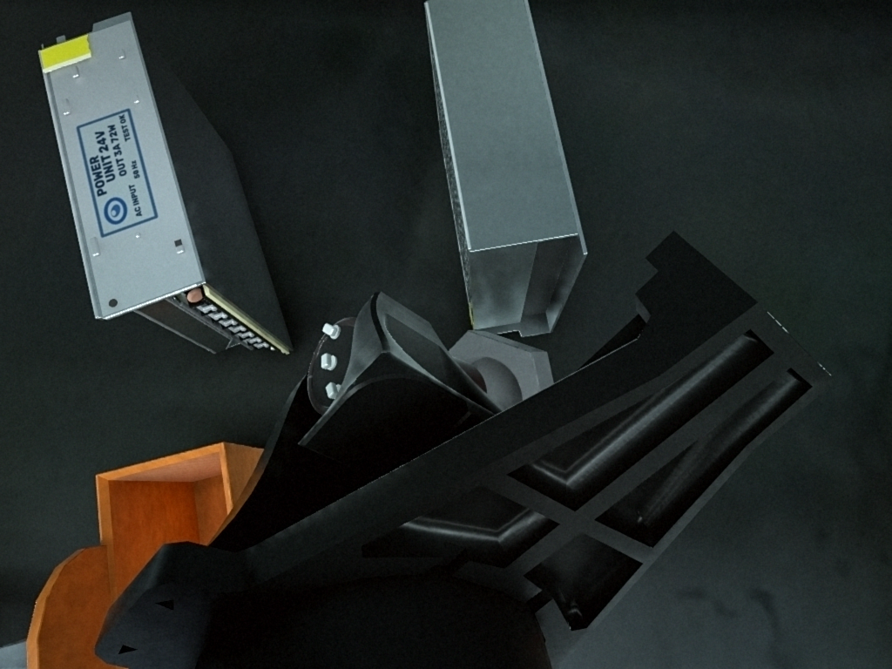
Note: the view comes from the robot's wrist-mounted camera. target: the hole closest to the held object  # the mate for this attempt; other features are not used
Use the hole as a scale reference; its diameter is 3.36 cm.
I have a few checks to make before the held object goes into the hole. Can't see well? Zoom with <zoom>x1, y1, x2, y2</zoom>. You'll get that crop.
<zoom>270, 290, 570, 590</zoom>
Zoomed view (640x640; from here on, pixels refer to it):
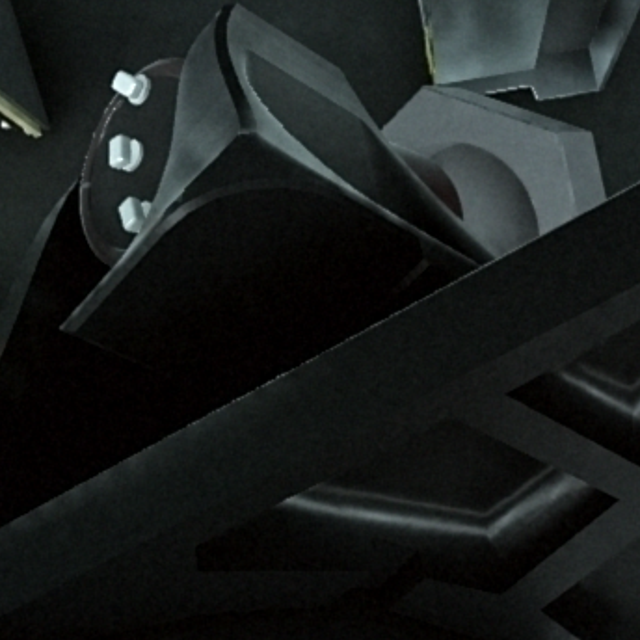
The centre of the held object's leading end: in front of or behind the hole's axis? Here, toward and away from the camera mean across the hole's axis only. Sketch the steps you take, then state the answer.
Leading end at (396, 242), hole at (451, 235)
Gap along the axis ≈ 26.8 mm
Pushed straight in, it lands at (467, 230)
Its miss has a component of 17.5 px toward the viewer
Scale that way ≈ 5.08 px/mm
Offset = 17.5 / 5.08 = 3.4 mm
Answer: in front
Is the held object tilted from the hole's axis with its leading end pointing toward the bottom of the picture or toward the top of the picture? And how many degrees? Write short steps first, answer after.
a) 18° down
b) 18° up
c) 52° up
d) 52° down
Leading end at (396, 242)
50 mm back along its center line: (141, 160)
If it were straight, that would be at (201, 275)
The difference has a component of 126.5 px toward the top of the picture
At about 8.0 px/mm, that's 126.5 / 8.0 = 15.8 mm
Its rear end leans asin(15.8 / 50) = 18° that way, so its leading end points toward the bottom of the picture
Answer: a
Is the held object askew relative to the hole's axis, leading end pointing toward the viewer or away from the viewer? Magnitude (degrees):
12° toward
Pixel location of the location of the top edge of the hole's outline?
(434, 143)
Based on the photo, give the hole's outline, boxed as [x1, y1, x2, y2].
[369, 141, 539, 330]
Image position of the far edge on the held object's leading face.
(331, 258)
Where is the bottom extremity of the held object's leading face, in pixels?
(392, 332)
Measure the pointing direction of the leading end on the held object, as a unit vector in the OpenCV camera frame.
[0.67, 0.30, 0.68]
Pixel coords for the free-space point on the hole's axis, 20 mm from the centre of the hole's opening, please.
(398, 244)
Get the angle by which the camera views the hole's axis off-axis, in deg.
26
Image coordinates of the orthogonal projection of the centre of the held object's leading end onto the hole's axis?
(378, 248)
